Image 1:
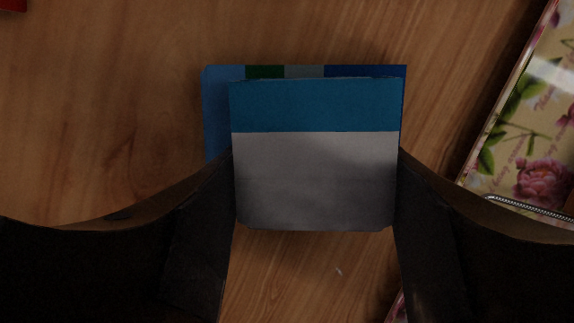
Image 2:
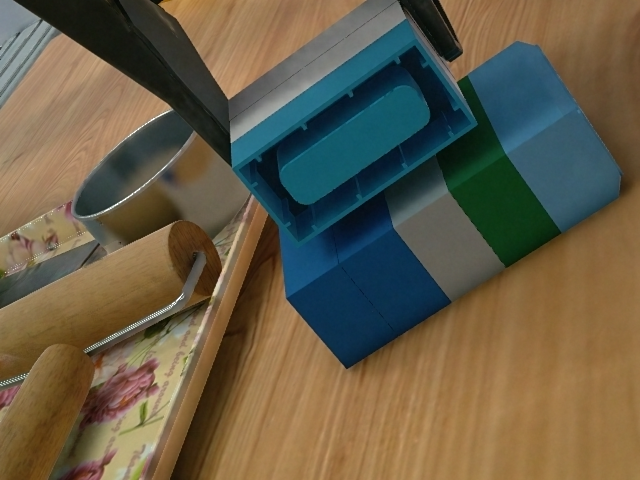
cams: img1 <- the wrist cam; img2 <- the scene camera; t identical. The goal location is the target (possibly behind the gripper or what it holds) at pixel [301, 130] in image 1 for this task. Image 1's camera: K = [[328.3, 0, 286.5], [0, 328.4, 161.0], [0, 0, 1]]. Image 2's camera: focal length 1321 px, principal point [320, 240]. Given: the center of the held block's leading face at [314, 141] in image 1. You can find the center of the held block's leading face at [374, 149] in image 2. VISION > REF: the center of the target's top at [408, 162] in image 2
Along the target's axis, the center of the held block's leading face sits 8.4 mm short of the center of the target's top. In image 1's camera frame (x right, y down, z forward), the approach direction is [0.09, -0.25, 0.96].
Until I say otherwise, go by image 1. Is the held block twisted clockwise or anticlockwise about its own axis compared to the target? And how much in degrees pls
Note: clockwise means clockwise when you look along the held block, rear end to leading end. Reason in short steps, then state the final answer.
Across its leading end, its midline runs from [248, 141] to [382, 140]
Matched to the target, that would run from [248, 140] to [382, 142]
So it's rolled about 1° anticlockwise
Final answer: 1 degree anticlockwise

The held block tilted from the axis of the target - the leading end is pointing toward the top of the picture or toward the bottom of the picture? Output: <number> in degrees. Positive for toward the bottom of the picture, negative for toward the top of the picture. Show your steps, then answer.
Leading end at [314, 141]
30 mm back along its center line: [313, 157]
If it were straight, that would be at [313, 156]
The difference has a component of 1.7 px toward the bottom of the picture
At about 2.47 px/mm, that's 1.7 / 2.47 = 0.7 mm
Its rear end leans asin(0.7 / 30) = 1° that way, so its leading end points toward the top of the picture
Final answer: -1

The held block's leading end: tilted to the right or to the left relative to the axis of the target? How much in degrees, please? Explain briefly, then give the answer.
Leading end at [314, 141]
30 mm back along its center line: [313, 157]
If it were straight, that would be at [313, 156]
The difference has a component of 0.4 px to the right
At about 2.55 px/mm, that's 0.4 / 2.55 = 0.2 mm
Its rear end leans asin(0.2 / 30) = 0° that way
Final answer: 0 degrees

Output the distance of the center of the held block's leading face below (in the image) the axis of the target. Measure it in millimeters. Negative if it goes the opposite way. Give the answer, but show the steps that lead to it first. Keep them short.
Leading end at [314, 141], target at [301, 130]
Gap along the axis ≈ 8.4 mm
Pushed straight on, it lands at [314, 137]
Its miss has a component of 6.8 px toward the bottom of the picture
Scale that way ≈ 1.96 px/mm
Offset = 6.8 / 1.96 = 3.5 mm
Final answer: 3.5

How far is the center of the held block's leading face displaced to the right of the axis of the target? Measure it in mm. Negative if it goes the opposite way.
6.3

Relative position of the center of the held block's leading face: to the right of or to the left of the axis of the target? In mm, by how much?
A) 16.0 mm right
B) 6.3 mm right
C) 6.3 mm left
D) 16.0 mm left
B
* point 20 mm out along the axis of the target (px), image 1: [299, 138]
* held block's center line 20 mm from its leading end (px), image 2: [337, 100]
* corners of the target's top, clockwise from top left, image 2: [275, 203], [520, 36], [569, 112], [284, 299]
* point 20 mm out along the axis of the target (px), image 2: [371, 114]
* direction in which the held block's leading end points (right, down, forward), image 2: [0.58, 0.71, 0.40]
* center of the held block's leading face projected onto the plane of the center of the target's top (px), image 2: [389, 168]

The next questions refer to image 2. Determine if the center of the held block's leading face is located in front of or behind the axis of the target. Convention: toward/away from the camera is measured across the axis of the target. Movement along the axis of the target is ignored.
behind

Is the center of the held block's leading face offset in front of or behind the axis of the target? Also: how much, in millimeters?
4.4 mm behind

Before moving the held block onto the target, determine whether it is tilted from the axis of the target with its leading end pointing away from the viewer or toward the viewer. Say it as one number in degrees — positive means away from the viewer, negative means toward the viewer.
-1

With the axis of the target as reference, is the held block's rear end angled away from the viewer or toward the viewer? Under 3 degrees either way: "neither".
neither
